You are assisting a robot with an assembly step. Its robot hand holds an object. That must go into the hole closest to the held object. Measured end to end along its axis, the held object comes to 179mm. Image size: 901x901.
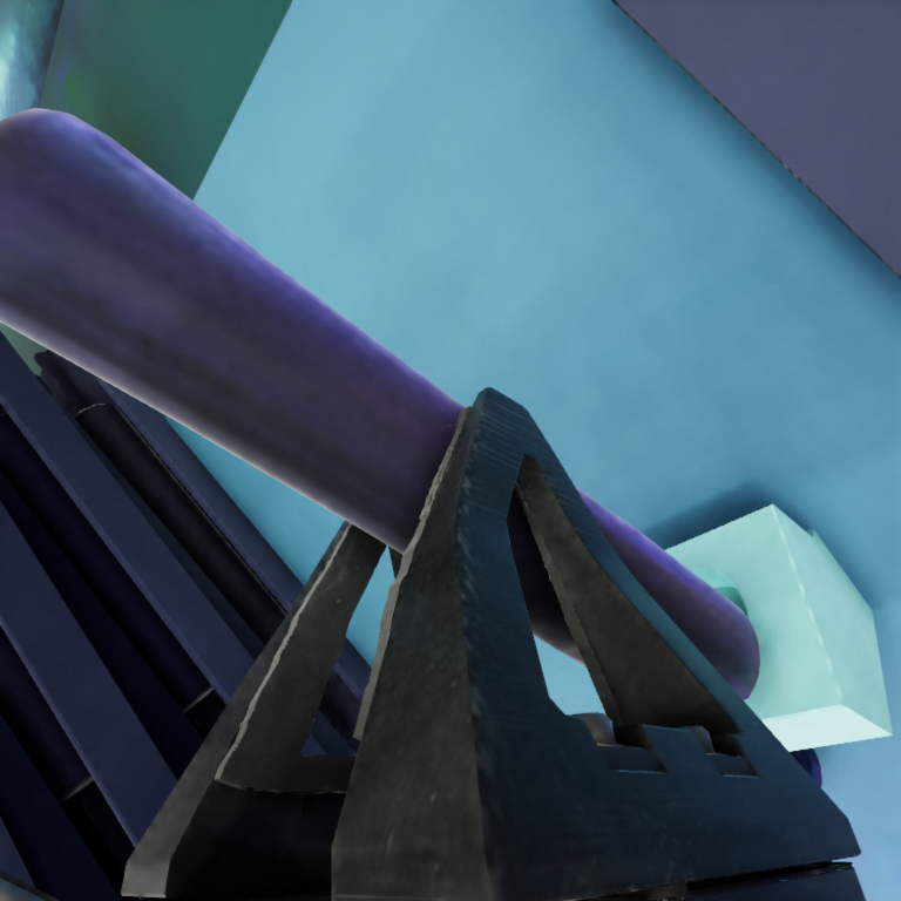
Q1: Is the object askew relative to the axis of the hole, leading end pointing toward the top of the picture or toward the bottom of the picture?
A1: down

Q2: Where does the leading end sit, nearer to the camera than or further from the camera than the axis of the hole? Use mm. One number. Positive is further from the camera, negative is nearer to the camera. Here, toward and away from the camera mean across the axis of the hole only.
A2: -12

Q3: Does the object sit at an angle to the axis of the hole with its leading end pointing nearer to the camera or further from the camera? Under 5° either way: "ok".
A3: ok

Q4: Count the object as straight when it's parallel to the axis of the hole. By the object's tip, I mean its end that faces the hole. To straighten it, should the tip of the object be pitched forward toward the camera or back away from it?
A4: The tip should be pitched back away from the camera.

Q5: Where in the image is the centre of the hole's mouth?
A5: x=685, y=629

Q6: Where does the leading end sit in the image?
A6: x=701, y=658

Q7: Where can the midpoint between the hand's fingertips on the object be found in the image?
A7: x=441, y=453

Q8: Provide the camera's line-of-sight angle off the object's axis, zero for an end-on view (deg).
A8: 38

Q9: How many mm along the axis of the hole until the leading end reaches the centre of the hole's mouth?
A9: 5 mm

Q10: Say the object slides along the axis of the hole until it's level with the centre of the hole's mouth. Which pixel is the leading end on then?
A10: x=711, y=664
